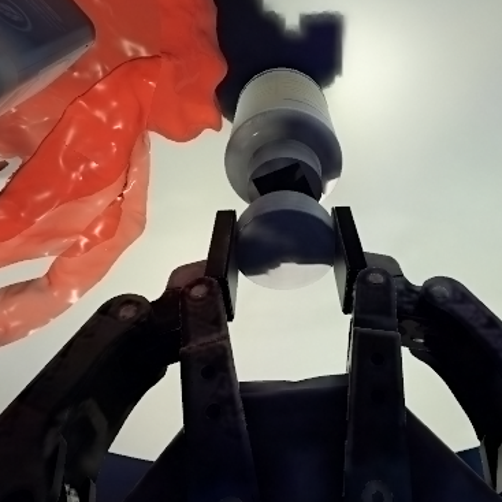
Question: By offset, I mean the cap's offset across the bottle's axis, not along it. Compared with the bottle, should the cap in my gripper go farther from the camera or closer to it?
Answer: It should go closer to the camera.
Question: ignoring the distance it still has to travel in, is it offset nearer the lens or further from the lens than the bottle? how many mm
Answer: further from the lens, 10 mm
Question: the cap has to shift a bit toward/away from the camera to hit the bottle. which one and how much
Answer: toward, 10 mm
